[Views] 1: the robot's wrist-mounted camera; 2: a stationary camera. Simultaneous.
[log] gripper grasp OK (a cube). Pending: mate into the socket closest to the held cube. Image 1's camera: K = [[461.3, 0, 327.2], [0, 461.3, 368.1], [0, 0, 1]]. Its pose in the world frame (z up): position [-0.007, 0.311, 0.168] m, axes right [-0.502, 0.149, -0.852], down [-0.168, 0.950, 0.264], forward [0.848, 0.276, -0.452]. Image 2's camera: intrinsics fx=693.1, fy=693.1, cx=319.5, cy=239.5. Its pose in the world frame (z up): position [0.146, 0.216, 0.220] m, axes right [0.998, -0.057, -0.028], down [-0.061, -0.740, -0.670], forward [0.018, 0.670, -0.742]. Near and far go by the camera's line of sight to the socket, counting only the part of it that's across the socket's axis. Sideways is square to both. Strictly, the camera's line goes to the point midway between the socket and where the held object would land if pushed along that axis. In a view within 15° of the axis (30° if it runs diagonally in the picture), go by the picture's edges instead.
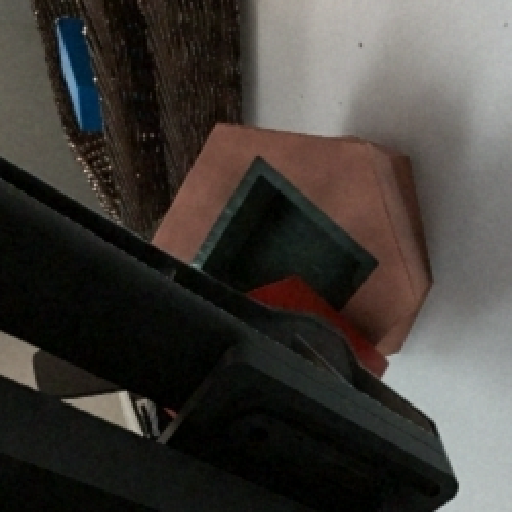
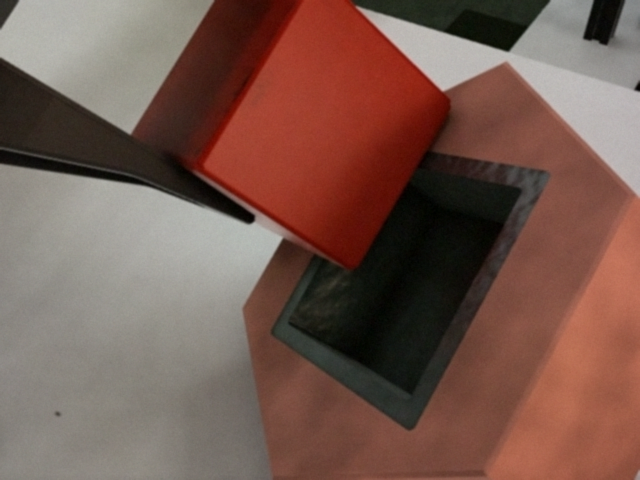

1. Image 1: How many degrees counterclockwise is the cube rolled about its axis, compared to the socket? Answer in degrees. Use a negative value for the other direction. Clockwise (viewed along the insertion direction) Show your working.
Across its leading end, its midline runs from [260, 318] to [350, 403]
Matched to the socket, that would run from [260, 320] to [351, 402]
So it's rolled about 1° clockwise
Answer: -1
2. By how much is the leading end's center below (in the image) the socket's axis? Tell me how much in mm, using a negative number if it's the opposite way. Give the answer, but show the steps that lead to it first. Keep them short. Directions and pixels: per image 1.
Leading end at [305, 360], socket at [273, 270]
Gap along the axis ≈ 1.3 mm
Pushed straight in, it lands at [306, 360]
Its miss has a component of 93.8 px down in the image
Scale that way ≈ 2.5 px/mm
Offset = 93.8 / 2.5 = 37.5 mm
Answer: 37.5
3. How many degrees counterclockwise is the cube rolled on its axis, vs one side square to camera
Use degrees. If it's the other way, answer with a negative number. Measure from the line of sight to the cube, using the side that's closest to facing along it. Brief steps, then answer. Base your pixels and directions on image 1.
Across its leading end, its midline runs from [260, 318] to [350, 403]
Square to the camera, that would run from [264, 314] to [346, 406]
So it's rolled about 6° counterclockwise
Answer: 6
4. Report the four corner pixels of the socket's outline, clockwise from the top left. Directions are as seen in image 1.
[260, 173], [362, 264], [285, 357], [195, 276]
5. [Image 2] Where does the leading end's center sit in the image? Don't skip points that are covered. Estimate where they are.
[350, 171]
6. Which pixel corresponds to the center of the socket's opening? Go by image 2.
[391, 263]
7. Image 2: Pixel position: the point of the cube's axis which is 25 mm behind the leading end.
[286, 122]
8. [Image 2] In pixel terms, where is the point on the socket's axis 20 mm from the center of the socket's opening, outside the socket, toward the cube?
[334, 224]
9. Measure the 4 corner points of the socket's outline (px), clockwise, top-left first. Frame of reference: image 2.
[379, 159], [523, 188], [408, 401], [286, 323]
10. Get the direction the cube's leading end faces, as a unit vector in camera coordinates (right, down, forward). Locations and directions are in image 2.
[0.69, 0.46, 0.56]
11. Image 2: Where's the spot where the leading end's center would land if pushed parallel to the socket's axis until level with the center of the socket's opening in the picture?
[354, 174]
